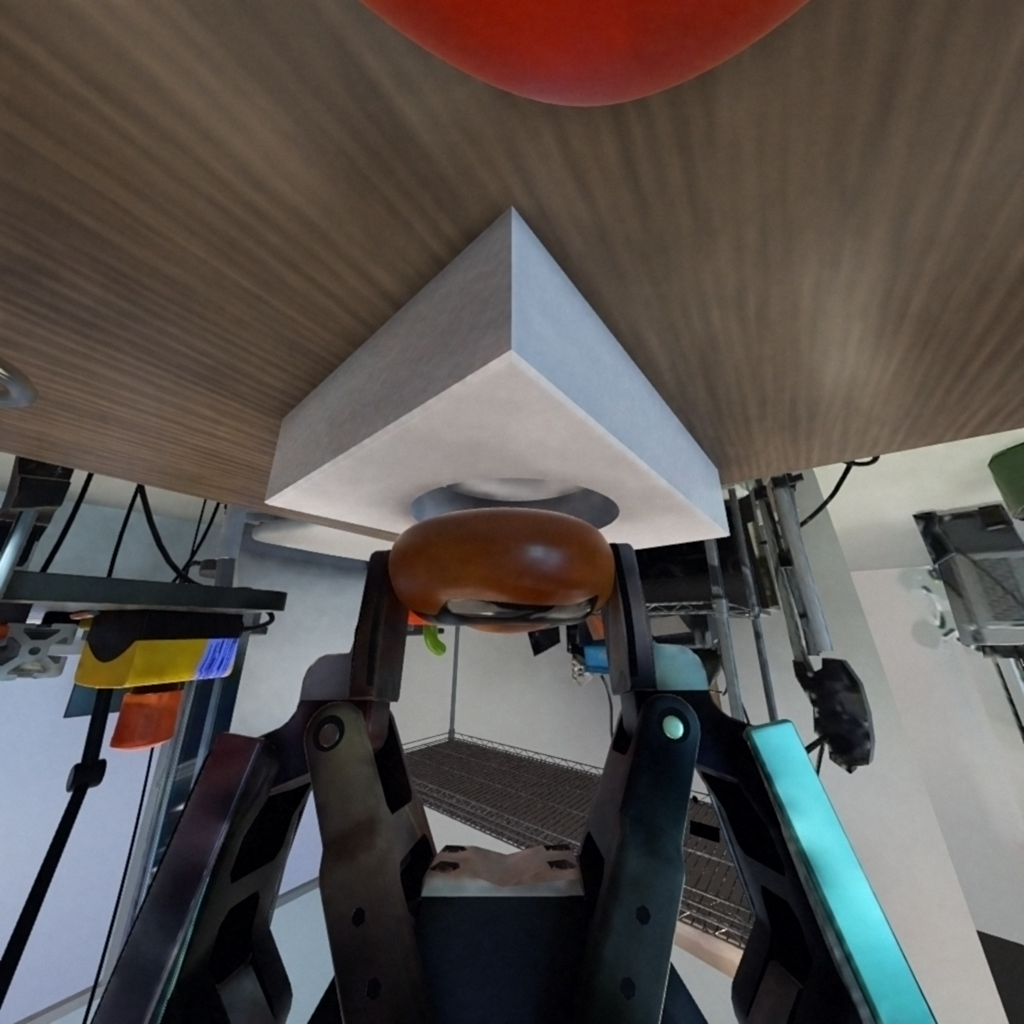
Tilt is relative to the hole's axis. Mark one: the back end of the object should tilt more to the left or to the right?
left
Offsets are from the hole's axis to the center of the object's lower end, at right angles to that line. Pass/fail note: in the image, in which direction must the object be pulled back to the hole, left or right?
Right
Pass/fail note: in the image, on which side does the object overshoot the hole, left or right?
Left
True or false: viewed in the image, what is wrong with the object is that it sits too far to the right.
False
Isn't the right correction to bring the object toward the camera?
No
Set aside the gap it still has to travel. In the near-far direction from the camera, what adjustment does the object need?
Move it farther from the camera.
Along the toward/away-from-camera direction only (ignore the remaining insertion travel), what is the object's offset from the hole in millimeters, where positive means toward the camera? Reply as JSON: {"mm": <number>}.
{"mm": 5.6}
